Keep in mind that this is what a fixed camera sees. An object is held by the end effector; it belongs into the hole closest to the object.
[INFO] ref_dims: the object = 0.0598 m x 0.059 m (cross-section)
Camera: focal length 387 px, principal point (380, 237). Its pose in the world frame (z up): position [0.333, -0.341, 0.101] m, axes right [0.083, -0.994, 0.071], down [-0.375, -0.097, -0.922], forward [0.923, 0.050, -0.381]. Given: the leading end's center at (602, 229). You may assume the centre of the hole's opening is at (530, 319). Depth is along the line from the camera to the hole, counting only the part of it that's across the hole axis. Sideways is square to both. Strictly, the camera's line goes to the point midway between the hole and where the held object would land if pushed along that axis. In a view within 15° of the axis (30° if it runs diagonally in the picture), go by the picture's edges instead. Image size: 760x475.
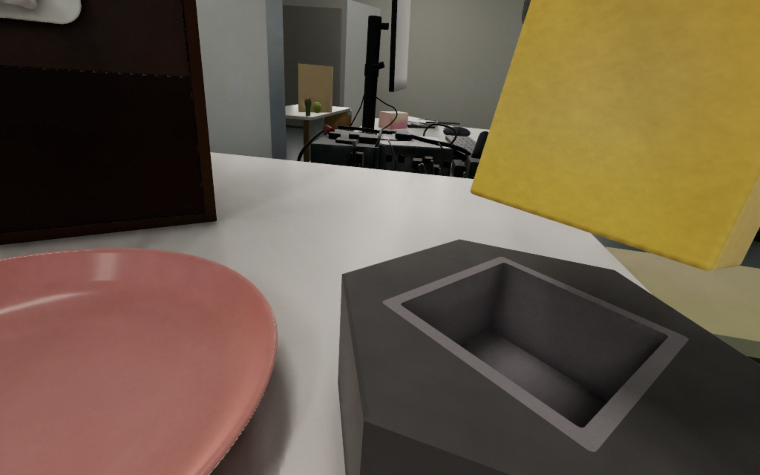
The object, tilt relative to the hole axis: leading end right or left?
Left
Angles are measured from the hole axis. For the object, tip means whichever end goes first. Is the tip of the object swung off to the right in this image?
No.
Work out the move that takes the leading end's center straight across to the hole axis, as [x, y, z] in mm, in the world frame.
[3.5, 12.6, 0.0]
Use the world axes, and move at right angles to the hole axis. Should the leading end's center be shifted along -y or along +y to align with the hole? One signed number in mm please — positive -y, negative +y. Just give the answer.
-13
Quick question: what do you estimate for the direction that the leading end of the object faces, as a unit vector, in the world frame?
[-0.16, 0.18, -0.97]
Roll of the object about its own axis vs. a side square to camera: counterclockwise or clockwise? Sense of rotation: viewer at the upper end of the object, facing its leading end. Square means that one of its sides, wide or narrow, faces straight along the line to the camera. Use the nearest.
Clockwise
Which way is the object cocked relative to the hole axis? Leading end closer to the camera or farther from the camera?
Closer
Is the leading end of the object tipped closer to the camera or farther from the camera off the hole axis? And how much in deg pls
12.9° closer
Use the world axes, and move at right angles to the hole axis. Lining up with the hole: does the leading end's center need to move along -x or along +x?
+x
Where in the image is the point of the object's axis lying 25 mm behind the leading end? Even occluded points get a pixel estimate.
(636, 147)
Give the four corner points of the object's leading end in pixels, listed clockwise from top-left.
(467, 192), (551, 209), (739, 267), (710, 273)
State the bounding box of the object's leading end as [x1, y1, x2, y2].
[467, 192, 739, 273]
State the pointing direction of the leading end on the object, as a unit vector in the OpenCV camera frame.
[-0.26, 0.94, 0.23]
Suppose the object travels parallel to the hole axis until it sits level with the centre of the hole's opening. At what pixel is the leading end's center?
(571, 329)
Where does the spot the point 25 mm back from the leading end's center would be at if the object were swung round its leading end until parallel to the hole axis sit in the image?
(629, 145)
